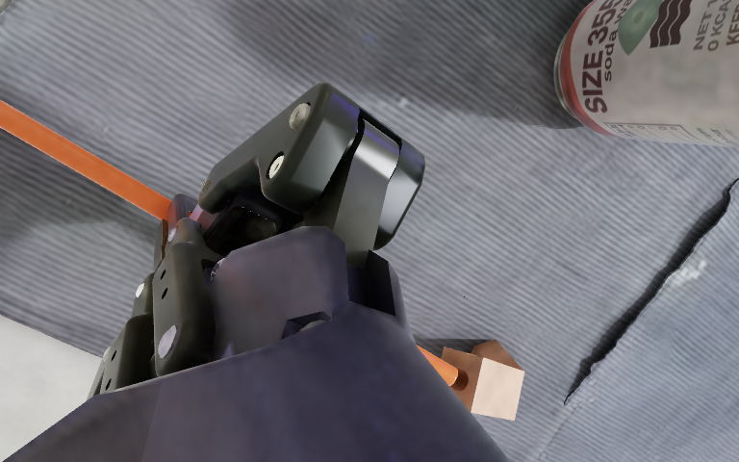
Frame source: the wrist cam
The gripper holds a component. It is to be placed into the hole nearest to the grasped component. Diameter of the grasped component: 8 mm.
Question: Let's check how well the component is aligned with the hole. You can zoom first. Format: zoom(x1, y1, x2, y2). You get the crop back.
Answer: zoom(390, 320, 490, 420)
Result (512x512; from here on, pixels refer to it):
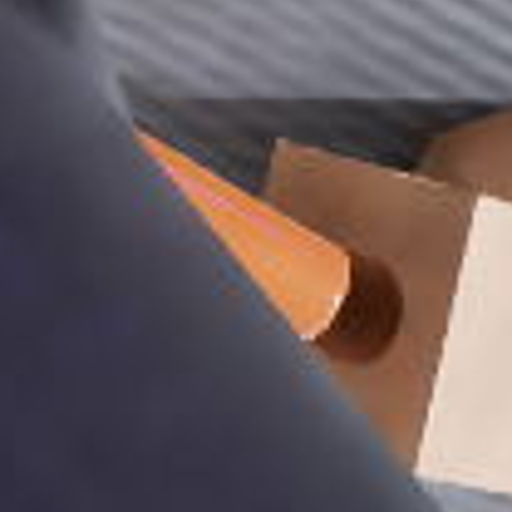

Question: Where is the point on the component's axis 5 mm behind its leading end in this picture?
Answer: (271, 265)

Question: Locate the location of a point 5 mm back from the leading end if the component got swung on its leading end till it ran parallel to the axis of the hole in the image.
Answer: (285, 284)

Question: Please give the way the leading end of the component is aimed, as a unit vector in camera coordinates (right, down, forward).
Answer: [0.83, 0.52, 0.19]

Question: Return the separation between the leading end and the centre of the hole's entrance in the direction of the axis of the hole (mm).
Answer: 8.2

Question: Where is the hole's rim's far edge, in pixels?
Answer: (308, 296)

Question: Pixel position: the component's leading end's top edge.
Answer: (339, 248)

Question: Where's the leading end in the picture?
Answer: (319, 293)

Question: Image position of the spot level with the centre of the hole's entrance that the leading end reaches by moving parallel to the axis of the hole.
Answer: (373, 308)

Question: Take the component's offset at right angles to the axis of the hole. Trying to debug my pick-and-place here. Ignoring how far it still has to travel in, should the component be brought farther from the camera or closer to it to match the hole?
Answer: Farther

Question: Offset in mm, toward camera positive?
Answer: 1.9 mm

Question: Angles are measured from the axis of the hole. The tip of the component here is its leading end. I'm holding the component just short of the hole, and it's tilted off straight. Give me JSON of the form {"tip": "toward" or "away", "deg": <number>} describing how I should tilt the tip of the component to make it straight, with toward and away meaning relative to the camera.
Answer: {"tip": "away", "deg": 27}

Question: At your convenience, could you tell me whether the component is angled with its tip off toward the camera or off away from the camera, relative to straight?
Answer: Toward
